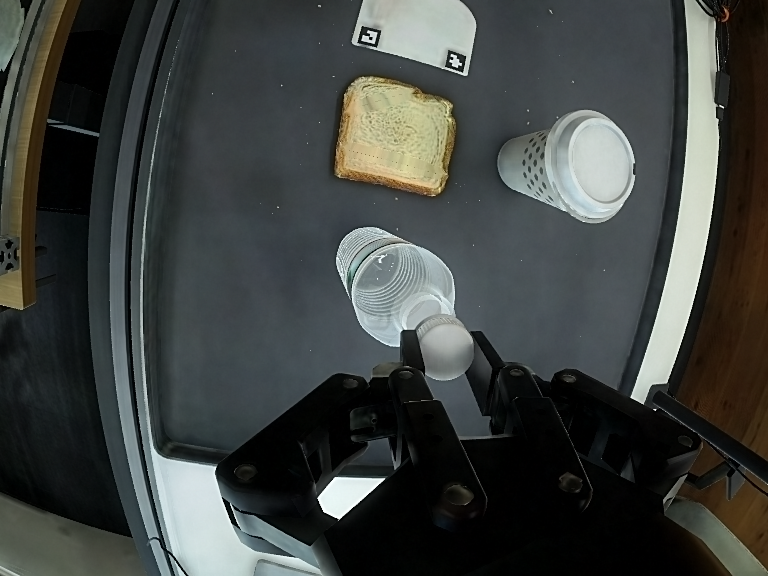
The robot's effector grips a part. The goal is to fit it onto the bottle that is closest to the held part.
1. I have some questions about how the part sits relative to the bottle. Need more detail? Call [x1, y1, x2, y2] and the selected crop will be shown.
[380, 280, 500, 400]
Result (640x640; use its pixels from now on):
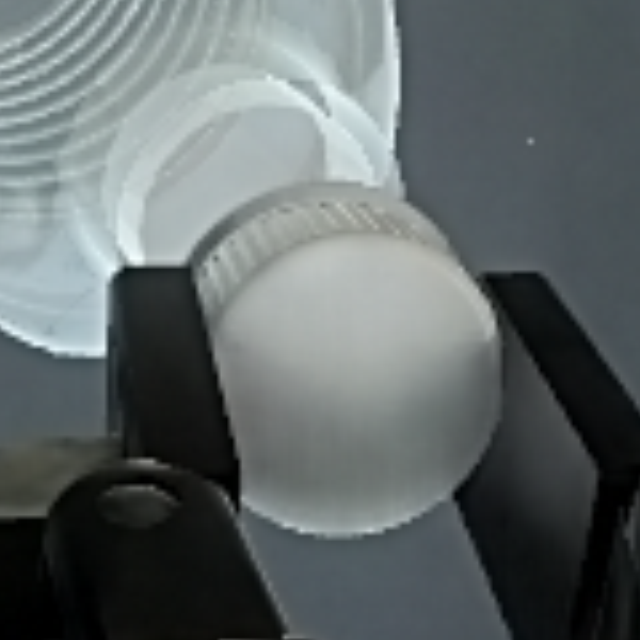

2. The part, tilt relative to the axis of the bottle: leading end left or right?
right

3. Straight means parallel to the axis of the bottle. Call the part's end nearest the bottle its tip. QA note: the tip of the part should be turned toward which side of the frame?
Left

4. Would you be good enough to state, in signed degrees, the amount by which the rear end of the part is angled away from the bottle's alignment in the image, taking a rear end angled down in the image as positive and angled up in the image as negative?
-5.9°

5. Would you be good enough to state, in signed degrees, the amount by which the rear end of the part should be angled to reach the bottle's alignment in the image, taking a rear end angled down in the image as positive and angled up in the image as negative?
+5.9°

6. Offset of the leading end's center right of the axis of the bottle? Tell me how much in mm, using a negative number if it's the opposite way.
3.5

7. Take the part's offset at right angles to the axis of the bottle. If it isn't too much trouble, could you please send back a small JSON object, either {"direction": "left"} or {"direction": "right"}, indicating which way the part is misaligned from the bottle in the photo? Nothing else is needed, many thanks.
{"direction": "right"}

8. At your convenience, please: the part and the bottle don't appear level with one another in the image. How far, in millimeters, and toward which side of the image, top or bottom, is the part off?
Toward the bottom, 8.0 mm

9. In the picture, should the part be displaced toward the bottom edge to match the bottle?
No
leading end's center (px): (316, 333)
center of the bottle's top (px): (260, 225)
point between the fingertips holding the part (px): (320, 369)
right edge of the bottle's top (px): (380, 217)
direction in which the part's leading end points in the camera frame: [-0.04, -0.14, 0.99]
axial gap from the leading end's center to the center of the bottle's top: 6.2 mm
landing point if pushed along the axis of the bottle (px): (294, 307)
